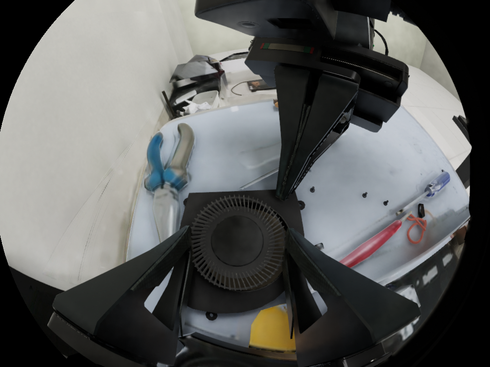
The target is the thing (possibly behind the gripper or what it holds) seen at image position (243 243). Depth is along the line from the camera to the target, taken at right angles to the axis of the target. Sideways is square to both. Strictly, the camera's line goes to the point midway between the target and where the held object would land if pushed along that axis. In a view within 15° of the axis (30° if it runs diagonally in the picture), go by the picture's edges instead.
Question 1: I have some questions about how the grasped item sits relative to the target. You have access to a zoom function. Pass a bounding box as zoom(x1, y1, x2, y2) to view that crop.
zoom(160, 120, 360, 320)
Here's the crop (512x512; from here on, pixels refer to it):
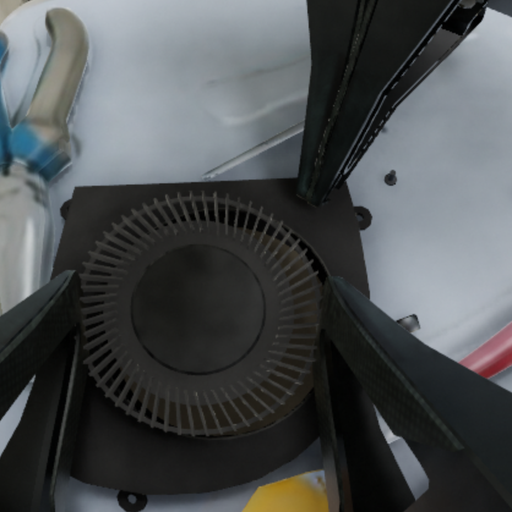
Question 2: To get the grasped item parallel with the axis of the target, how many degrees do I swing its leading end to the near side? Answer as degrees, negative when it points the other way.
10
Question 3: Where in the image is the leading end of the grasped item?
(198, 311)
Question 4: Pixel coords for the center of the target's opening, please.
(214, 316)
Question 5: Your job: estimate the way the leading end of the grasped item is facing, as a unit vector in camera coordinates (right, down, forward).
[-0.02, 0.47, 0.88]
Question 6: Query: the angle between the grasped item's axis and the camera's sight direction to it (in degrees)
9°
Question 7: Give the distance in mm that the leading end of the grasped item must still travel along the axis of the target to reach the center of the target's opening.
5.9 mm
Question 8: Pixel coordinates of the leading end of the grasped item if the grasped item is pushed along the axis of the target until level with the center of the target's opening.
(202, 317)
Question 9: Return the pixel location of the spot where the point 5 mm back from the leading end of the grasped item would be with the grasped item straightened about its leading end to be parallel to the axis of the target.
(194, 305)
